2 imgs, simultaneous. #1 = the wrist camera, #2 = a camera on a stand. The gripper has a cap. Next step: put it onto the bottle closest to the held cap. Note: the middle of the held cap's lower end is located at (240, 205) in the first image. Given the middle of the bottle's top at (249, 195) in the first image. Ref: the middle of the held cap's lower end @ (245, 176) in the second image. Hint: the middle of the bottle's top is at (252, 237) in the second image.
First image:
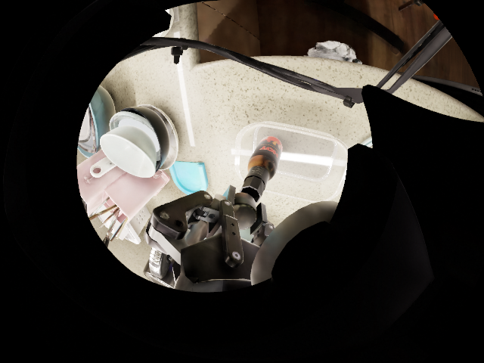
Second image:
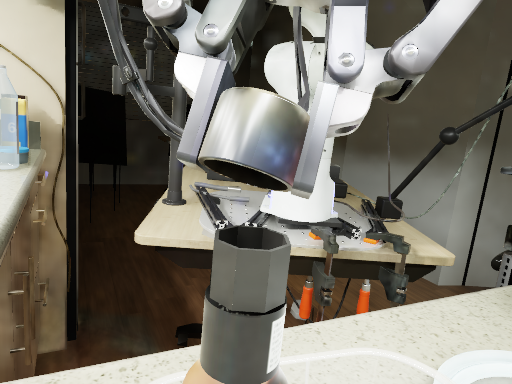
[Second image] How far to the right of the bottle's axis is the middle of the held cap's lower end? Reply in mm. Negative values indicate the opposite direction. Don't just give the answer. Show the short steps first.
Leading end at (245, 176), bottle at (252, 237)
Gap along the axis ≈ 21.5 mm
Pushed straight on, it lands at (239, 237)
Its miss has a component of 12.3 px to the left
Scale that way ≈ 2.85 px/mm
Offset = 12.3 / 2.85 = 4.3 mm
Final answer: -4.3
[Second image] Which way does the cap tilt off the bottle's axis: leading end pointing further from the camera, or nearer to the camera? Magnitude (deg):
nearer, 19°
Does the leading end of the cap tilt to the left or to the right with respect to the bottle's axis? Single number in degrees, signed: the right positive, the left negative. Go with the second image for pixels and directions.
-11
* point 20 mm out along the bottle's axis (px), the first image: (245, 205)
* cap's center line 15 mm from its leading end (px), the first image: (240, 212)
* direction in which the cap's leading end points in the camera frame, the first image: [0.00, -0.38, 0.93]
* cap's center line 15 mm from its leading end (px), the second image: (257, 135)
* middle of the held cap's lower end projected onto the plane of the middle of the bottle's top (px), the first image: (246, 194)
